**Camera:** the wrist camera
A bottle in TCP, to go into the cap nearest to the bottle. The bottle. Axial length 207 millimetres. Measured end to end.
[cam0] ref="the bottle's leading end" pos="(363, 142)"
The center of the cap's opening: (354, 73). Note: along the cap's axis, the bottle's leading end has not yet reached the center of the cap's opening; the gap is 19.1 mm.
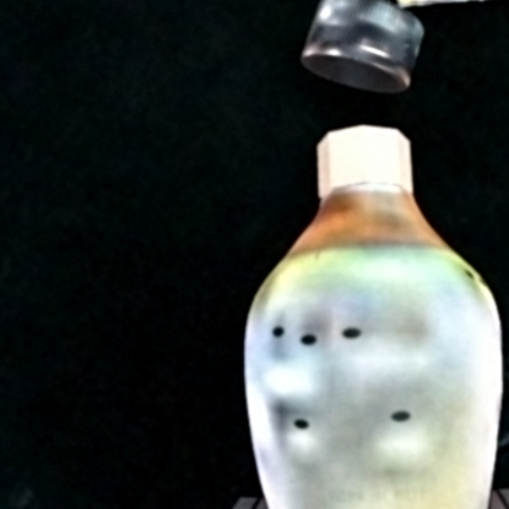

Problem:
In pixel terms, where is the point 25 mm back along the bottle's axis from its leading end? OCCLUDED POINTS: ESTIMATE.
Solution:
(367, 228)
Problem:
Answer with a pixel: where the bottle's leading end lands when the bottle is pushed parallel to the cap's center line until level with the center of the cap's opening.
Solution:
(381, 80)
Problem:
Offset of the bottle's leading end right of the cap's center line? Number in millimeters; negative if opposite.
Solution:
+7.8
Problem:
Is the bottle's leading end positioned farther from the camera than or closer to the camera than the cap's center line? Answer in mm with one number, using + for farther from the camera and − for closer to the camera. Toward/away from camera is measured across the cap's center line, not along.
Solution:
-0.7
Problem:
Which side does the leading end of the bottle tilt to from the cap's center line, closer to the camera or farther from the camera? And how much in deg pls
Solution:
14 deg farther
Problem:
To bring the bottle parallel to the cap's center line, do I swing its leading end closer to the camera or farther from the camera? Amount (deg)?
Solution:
14 deg closer
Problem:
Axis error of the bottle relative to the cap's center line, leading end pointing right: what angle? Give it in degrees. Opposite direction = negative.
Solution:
-16
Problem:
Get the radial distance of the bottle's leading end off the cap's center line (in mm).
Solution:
7.9
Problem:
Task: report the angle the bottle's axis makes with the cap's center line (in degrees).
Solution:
21
